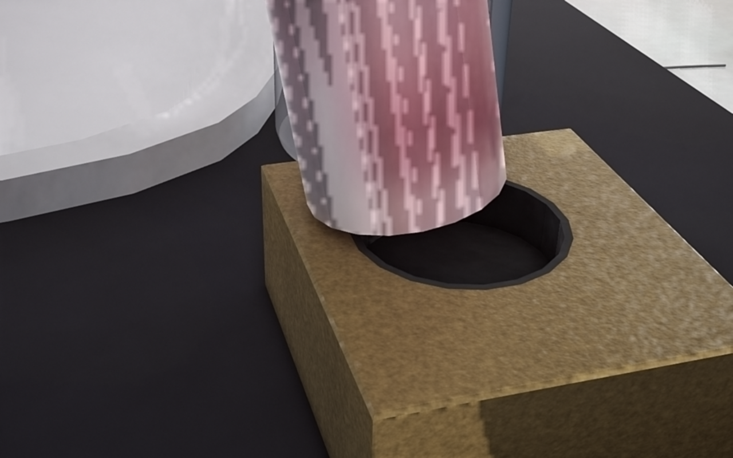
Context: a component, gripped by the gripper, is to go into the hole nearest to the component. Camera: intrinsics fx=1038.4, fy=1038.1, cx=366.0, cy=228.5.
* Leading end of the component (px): (405, 184)
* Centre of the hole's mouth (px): (460, 225)
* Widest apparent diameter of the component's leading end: 200 px
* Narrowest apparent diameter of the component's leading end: 90 px
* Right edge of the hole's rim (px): (564, 232)
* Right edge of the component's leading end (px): (506, 173)
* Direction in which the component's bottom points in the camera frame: [0.16, 0.86, 0.48]
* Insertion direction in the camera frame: [-0.02, 0.85, 0.53]
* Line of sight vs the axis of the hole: 59°
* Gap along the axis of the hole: 5.4 mm
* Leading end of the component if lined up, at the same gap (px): (462, 202)
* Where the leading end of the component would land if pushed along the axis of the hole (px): (404, 207)
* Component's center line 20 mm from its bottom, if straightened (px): (410, 93)
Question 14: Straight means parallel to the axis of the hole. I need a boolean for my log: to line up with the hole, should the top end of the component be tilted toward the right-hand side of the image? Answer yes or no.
yes
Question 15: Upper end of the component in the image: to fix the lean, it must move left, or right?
right
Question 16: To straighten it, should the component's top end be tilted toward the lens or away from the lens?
Toward the lens, 2 degrees.
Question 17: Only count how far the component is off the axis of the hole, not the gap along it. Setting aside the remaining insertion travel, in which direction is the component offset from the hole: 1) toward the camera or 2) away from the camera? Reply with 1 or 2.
2
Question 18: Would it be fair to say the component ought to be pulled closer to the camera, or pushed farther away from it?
pulled
